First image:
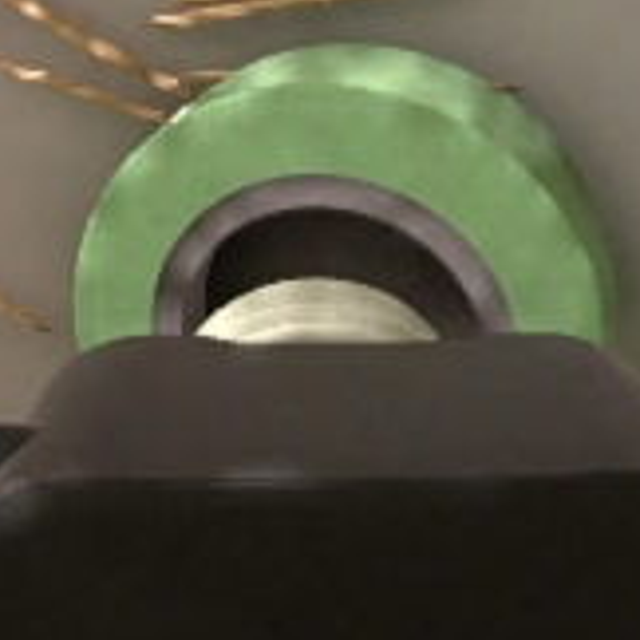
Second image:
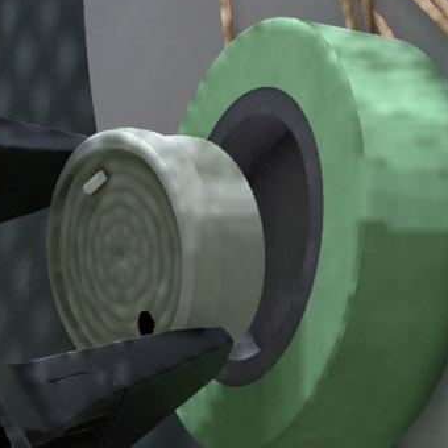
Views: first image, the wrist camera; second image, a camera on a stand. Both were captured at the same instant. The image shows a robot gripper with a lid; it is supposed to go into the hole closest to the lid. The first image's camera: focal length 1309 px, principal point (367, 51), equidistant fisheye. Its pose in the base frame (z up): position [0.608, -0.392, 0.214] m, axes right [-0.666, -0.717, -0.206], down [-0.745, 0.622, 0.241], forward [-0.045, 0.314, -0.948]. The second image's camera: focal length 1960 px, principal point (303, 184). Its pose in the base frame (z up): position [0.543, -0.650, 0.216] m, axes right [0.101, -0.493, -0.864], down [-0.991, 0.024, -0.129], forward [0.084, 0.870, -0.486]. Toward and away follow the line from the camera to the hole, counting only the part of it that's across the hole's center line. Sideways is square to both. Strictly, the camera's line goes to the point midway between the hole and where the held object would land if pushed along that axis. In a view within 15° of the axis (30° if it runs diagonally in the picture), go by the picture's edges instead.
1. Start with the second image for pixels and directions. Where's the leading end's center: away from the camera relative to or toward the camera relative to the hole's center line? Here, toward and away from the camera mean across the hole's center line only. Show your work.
The second image: leading end at (193, 248), hole at (246, 235)
The first image: leading end at (315, 409), hole at (329, 352)
Let g be the gap along the axis, d the offset away from the second image's camera, and s the offset downward in the second image
s ≈ 4.1 mm
In the second image it looks 10.6 mm out along the axis: 0.89 g + 0.46 d = 10.6
In the first image it looks 9.3 mm out along the axis: 0.51 g + 0.78 d + 0.37 s = 9.3
Solving: g = 10.2 mm, d = 3.3 mm
So: Away

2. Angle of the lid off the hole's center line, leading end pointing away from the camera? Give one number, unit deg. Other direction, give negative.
12

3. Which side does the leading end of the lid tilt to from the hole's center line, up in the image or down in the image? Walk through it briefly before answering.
Leading end at (193, 248)
20 mm back along its center line: (114, 255)
If it were straight, that would be at (104, 237)
The difference has a component of 17.1 px down in the image
At about 4.98 px/mm, that's 17.1 / 4.98 = 3.4 mm
Its back end leans asin(3.4 / 20) = 10° that way, so its leading end points up in the image
So: Up
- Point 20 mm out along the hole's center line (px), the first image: (299, 410)
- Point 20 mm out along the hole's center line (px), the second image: (159, 224)
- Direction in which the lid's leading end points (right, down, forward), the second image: [0.75, -0.05, 0.65]
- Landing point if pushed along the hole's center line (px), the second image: (236, 254)
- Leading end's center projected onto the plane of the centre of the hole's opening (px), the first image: (330, 379)

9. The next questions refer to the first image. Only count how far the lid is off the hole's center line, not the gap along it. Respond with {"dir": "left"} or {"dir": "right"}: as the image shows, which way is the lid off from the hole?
{"dir": "right"}
